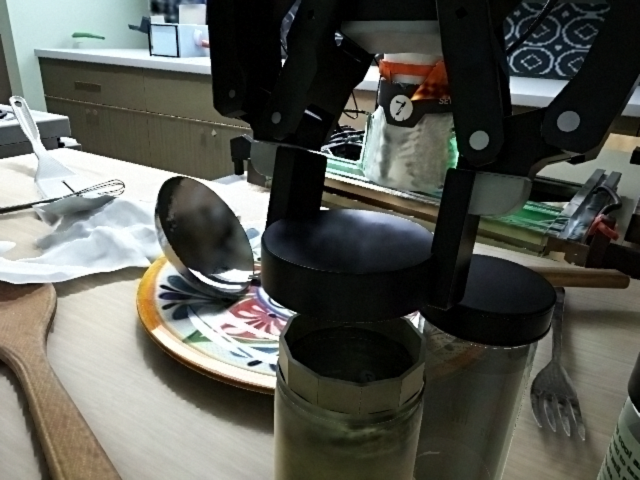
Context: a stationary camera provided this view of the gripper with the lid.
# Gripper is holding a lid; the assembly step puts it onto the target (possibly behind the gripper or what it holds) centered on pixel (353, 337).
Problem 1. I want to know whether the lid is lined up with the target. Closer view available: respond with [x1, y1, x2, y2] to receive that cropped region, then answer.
[200, 190, 460, 450]
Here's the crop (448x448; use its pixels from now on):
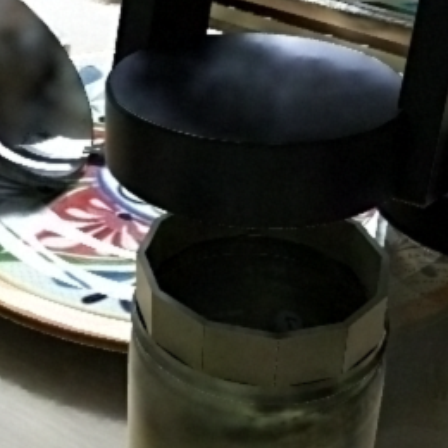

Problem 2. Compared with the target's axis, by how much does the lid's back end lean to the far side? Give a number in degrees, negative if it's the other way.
+1.2

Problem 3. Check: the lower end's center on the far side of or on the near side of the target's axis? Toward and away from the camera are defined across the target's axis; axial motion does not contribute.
far side

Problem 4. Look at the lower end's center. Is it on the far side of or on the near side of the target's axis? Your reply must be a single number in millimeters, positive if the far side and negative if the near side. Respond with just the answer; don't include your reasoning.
+1.9

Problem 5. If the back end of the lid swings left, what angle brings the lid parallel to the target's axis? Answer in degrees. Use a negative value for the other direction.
-1.3

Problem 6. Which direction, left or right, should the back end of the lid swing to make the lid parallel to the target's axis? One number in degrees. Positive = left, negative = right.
-1.3
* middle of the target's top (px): [264, 254]
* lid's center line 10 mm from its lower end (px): [257, 97]
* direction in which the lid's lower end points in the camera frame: [-0.02, 0.93, 0.37]
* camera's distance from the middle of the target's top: 15.3 cm
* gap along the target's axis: 19.3 mm
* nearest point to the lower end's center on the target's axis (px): [272, 158]
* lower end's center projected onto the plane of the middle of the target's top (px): [247, 247]
